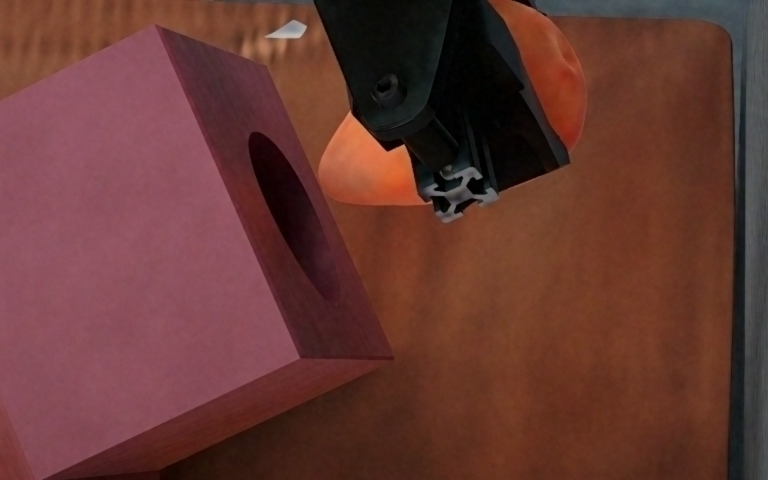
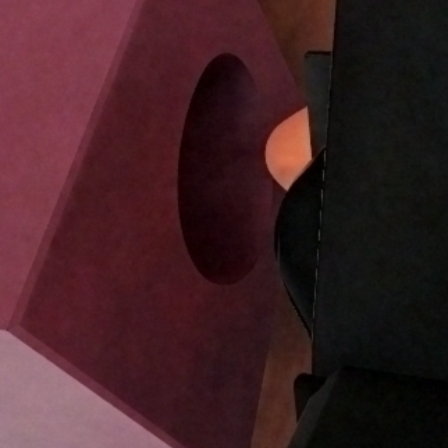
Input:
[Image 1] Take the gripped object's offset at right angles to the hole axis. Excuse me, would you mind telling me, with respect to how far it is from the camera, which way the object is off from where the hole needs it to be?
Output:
Too far from the camera

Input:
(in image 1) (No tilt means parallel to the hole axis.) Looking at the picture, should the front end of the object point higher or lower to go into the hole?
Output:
higher

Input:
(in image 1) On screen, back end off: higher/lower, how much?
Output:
Higher, 2°

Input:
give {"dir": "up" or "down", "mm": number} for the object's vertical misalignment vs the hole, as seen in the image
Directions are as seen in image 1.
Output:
{"dir": "up", "mm": 3}

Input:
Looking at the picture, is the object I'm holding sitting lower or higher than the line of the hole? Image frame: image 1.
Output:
higher

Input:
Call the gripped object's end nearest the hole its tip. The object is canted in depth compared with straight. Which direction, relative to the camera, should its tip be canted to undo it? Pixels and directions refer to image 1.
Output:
Toward the camera

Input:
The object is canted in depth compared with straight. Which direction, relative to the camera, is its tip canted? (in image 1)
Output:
Away from the camera

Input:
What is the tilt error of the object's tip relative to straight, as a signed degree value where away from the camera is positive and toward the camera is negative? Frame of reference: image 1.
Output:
+7°
